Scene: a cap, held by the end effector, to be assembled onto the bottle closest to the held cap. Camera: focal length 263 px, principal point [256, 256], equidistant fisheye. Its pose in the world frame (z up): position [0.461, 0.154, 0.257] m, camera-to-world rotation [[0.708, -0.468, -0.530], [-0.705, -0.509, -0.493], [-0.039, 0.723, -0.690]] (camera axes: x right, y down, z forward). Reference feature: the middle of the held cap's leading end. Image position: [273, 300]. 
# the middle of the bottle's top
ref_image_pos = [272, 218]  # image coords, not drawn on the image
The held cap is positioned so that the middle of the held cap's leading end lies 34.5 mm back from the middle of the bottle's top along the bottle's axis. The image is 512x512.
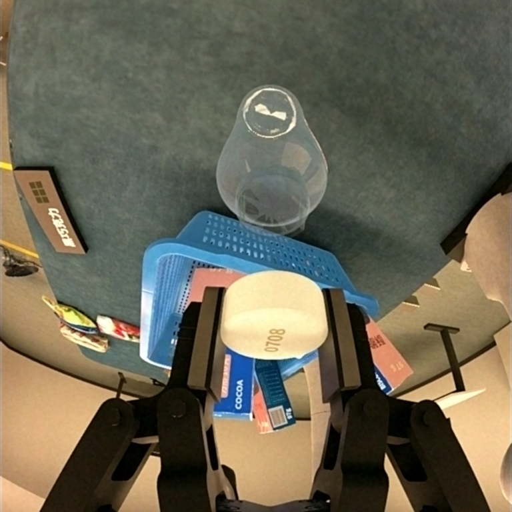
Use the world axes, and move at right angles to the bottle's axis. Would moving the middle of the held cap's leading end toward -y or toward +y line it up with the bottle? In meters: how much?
0.0079 m +y
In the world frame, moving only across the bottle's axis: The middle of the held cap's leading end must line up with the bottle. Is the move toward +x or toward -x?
+x
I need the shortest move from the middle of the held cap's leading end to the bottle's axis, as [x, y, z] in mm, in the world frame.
[6.9, 7.9, 0.0]
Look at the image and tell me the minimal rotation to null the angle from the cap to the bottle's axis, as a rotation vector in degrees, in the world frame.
[0, -1, 0]
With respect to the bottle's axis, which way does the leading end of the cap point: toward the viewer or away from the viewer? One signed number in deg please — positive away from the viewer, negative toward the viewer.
0
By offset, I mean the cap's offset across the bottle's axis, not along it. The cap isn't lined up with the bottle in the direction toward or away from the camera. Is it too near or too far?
Too far
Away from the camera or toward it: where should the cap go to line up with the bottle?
Toward it
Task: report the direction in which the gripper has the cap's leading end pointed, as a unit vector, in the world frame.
[-0.01, 0.01, -1.00]
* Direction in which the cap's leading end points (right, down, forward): [0.03, -0.72, 0.69]
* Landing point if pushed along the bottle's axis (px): [273, 236]
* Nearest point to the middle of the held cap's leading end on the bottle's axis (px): [273, 283]
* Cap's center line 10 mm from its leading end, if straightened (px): [273, 324]
